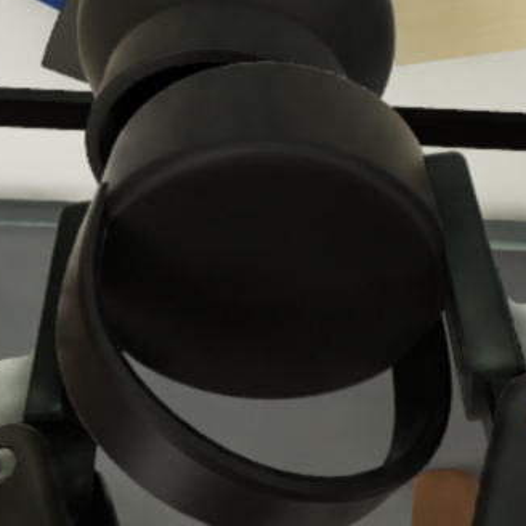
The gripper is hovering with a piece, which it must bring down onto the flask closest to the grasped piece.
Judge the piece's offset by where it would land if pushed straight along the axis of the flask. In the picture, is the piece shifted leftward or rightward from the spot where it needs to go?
It's shifted rightward.
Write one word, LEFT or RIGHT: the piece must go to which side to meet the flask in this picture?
LEFT
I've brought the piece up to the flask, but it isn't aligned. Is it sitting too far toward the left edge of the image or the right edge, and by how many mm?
The right edge, 9.8 mm
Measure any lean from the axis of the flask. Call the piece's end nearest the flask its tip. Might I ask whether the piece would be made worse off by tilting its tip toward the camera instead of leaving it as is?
No
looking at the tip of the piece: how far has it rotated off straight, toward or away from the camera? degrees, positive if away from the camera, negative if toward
+4.5°
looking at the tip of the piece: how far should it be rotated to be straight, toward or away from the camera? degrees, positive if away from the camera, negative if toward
-4.5°
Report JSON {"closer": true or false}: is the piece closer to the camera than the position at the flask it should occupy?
{"closer": false}
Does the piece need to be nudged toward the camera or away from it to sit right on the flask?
Toward it
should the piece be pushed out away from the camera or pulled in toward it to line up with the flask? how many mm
pulled in toward the camera, 1.9 mm
